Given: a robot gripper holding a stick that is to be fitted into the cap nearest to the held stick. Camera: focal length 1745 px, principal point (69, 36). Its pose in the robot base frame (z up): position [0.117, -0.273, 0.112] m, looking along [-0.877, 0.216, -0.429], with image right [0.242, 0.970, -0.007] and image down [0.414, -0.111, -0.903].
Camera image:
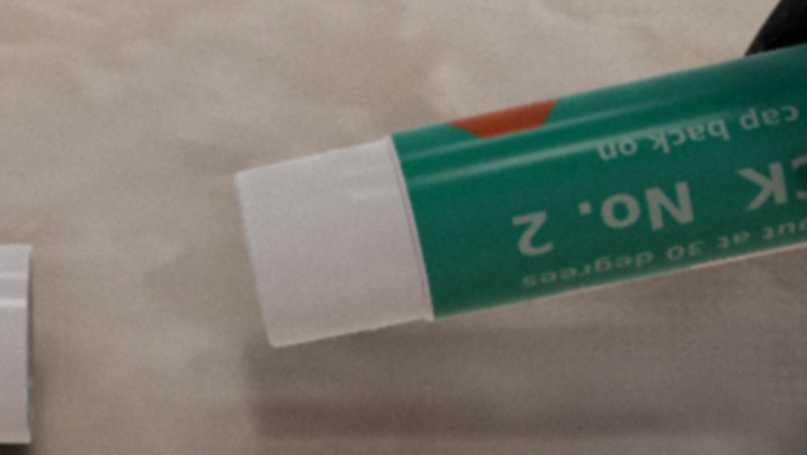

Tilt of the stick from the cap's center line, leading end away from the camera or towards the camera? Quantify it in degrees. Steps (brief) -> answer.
If it were straight, the stick would be seen about 95° from end-on
It's seen about 88° from end-on
Its rear end leans 95 - 88 = 7° towards the camera, so its leading end points away from the camera
Final answer: away, 7°

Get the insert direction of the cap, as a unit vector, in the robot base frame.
[-0.25, -0.97, 0.00]

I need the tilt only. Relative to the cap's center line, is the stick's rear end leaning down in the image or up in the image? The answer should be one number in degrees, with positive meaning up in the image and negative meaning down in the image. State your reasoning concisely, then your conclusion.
Leading end at (252, 260)
50 mm back along its center line: (756, 154)
If it were straight, that would be at (752, 261)
The difference has a component of 103.4 px up in the image
At about 10.18 px/mm, that's 103.4 / 10.18 = 10.2 mm
Its rear end leans asin(10.2 / 50) = 12° that way, so its leading end points down in the image
Final answer: 12

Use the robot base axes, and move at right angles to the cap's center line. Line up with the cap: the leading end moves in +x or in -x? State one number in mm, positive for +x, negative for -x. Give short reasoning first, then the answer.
Move down in the image ≈ 8.3 mm, along [0.54, -0.14, -0.83]
Move away from the camera ≈ -1.0 mm, along [-0.80, 0.21, -0.56]
x: 8.3 × 0.54 + -1.0 × -0.8 = 5.3 mm
Final answer: 5.3

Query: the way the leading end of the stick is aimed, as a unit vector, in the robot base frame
[-0.24, -0.94, -0.24]

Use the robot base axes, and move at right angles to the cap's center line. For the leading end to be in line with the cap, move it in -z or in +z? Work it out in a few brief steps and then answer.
Move down in the image ≈ 8.3 mm, along [0.54, -0.14, -0.83]
Move away from the camera ≈ -1.0 mm, along [-0.80, 0.21, -0.56]
z: 8.3 × -0.83 + -1.0 × -0.56 = -6.3 mm
Final answer: -z

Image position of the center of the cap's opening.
(30, 343)

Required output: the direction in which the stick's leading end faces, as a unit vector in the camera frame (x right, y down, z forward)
[-0.97, 0.22, 0.11]

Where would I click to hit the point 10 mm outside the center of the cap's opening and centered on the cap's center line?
(130, 343)

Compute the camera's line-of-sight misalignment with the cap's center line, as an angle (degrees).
88°

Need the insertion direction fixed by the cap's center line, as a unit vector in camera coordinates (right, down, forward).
[-1.00, 0.00, 0.01]

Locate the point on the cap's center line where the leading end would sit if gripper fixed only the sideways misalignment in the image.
(254, 343)

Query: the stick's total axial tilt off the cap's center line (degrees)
14°
